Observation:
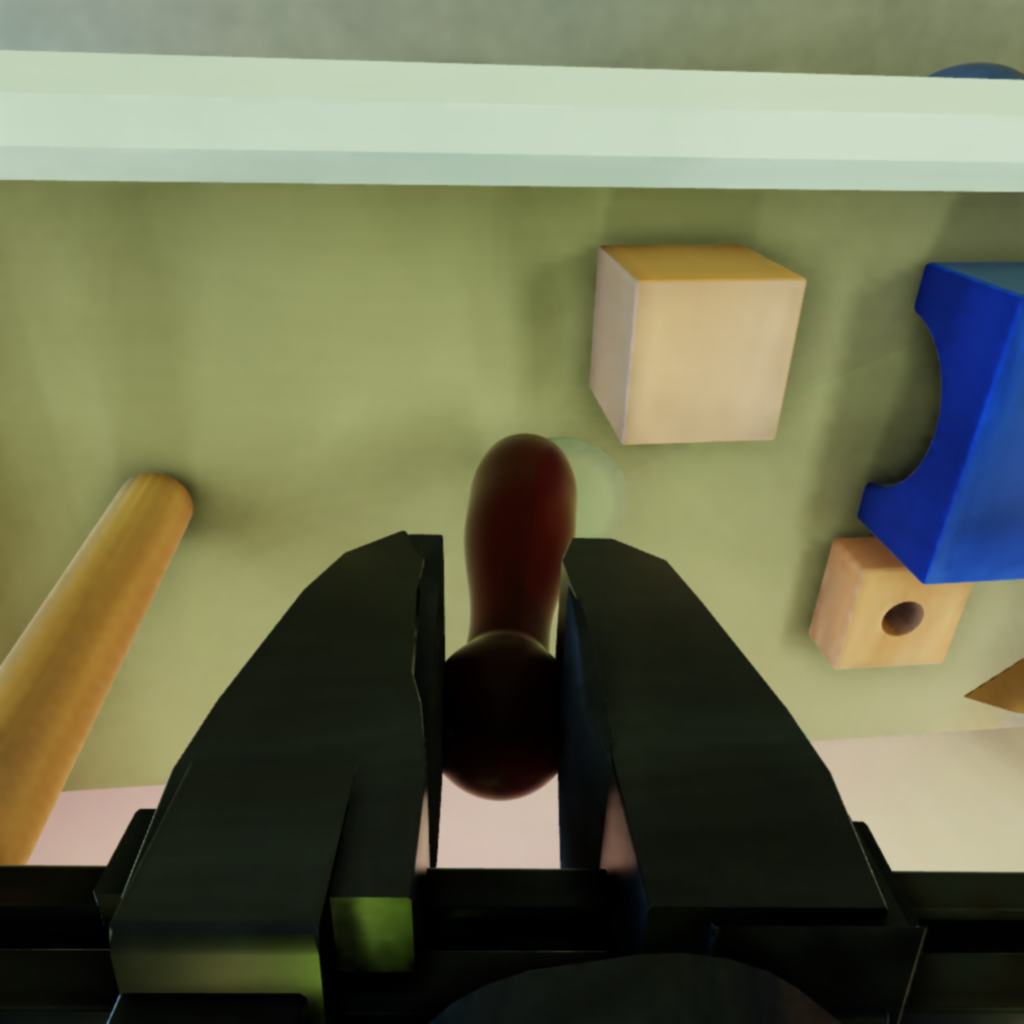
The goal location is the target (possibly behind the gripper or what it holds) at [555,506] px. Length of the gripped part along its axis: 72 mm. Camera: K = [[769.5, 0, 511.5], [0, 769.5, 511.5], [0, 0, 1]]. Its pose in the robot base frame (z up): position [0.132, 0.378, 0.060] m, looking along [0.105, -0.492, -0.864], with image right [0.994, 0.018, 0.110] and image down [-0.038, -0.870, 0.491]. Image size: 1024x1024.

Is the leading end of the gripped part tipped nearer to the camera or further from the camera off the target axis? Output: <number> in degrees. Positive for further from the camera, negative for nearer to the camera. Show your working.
Leading end at (525, 473)
50 mm back along its center line: (508, 646)
If it were straight, that would be at (574, 646)
The difference has a component of 15.1 px nearer to the camera
At about 6.0 px/mm, that's 15.1 / 6.0 = 2.5 mm
Its tail end leans asin(2.5 / 50) = 3° that way, so its leading end points further from the camera
Final answer: 3
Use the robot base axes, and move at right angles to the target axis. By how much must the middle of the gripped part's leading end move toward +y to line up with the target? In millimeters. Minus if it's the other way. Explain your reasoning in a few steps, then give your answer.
Move to the right ≈ 3.8 mm, along [0.96, 0.29, 0.00]
Move further from the camera ≈ 23.4 mm, along [0.29, -0.96, 0.00]
y: 3.8 × 0.29 + 23.4 × -0.96 = -21.4 mm
Final answer: -21.4
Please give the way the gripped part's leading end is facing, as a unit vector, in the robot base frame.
[0.17, 0.00, -0.99]
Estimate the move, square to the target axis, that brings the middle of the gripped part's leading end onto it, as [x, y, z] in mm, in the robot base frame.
[10.5, -21.2, 0.0]
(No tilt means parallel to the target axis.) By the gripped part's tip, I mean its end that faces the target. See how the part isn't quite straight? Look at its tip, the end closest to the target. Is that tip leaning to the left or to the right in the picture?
Right
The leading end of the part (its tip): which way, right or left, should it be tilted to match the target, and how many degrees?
Left, 9°
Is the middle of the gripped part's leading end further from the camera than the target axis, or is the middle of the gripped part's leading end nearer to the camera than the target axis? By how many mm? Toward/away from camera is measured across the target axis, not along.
nearer, 23.4 mm
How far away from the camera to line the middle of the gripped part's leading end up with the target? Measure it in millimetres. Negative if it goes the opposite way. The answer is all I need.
23.4
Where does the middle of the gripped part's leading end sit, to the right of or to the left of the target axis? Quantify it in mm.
left, 3.8 mm
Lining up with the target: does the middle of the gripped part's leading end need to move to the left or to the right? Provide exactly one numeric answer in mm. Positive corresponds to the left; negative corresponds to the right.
-3.8
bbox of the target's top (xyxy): [480, 438, 628, 568]
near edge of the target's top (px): (535, 441)
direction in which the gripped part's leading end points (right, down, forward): [0.06, -0.49, 0.87]
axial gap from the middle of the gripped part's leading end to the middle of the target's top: 25.0 mm
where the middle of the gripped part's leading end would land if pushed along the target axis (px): (511, 421)
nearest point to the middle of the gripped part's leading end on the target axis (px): (574, 566)
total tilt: 10°
